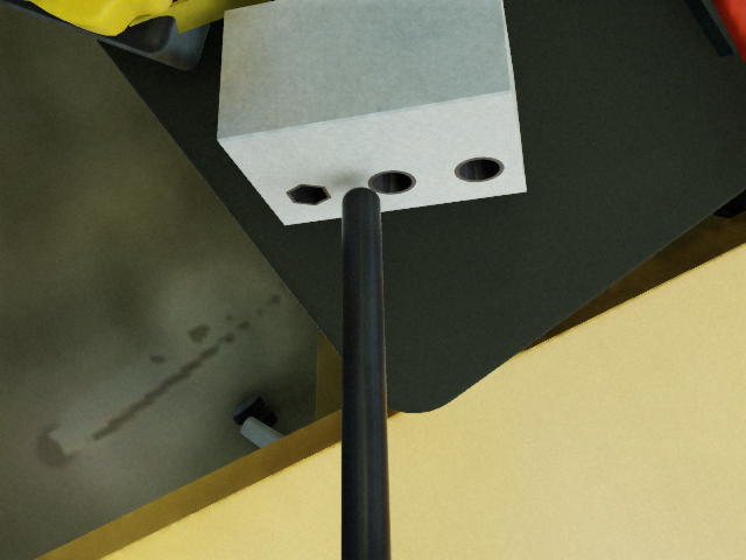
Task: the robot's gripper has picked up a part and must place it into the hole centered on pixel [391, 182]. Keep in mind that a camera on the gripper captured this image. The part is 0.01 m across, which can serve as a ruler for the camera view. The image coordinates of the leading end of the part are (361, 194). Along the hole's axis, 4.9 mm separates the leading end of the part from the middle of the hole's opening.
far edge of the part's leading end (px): (361, 205)
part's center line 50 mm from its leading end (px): (363, 368)
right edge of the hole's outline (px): (412, 182)
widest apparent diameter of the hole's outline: 40 px
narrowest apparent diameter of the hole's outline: 20 px
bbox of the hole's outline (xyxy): [372, 172, 411, 192]
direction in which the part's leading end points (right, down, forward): [-0.02, -0.84, 0.54]
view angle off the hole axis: 60.4 degrees
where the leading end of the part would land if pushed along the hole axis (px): (360, 178)
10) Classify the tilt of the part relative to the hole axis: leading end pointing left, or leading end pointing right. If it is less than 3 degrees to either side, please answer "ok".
ok
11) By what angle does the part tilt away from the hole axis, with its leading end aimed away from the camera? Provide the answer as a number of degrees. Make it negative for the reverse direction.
+10.0
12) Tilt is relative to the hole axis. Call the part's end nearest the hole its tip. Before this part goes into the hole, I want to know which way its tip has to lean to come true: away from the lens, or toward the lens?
Toward the lens
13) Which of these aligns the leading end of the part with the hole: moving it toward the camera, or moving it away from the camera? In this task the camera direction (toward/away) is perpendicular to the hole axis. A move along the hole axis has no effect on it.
away
